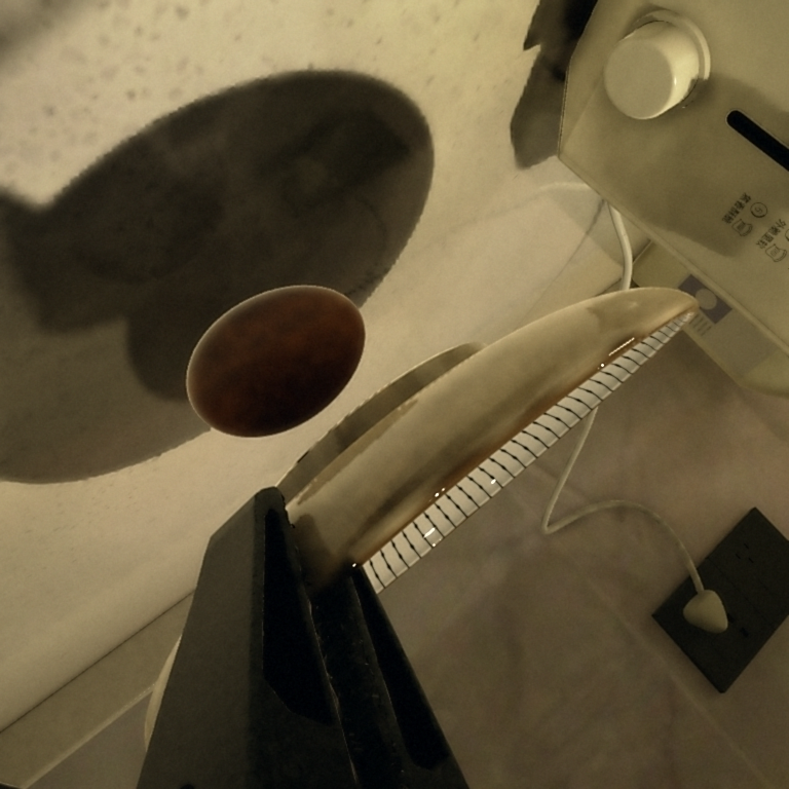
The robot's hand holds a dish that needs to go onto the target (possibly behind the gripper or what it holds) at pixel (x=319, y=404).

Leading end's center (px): (371, 441)
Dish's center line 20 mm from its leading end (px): (416, 494)
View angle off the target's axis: 74°
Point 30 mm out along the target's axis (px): (380, 478)
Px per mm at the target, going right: 3.2
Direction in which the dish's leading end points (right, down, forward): [-0.63, -0.74, 0.22]
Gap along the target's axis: 21.8 mm
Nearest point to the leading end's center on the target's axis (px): (363, 457)
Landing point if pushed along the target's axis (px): (325, 385)
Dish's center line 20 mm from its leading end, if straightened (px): (416, 494)
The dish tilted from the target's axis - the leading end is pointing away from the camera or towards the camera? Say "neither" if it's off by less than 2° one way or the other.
neither
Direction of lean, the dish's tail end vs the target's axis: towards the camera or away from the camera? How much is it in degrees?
0°
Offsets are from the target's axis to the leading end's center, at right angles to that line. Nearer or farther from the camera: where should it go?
farther
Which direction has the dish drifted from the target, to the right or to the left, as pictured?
It has drifted to the right.
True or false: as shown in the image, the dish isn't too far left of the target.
True
